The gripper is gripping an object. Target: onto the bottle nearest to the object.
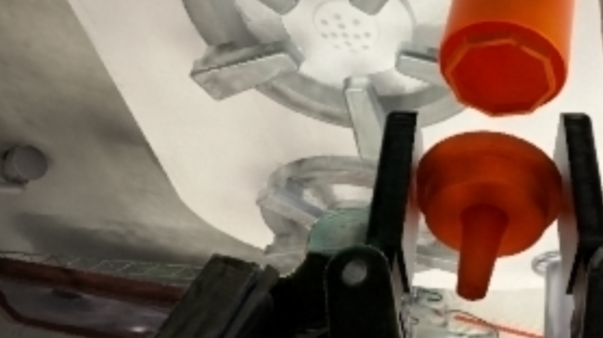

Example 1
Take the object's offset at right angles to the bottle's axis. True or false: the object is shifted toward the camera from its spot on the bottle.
False
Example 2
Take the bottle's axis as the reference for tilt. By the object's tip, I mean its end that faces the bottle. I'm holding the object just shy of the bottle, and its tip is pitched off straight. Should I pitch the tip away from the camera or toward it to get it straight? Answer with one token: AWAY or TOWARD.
TOWARD
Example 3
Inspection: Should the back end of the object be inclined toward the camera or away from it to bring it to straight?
The back end should be inclined 10° away from the camera.
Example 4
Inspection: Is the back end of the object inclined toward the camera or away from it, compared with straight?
The back end is inclined 10° toward the camera.
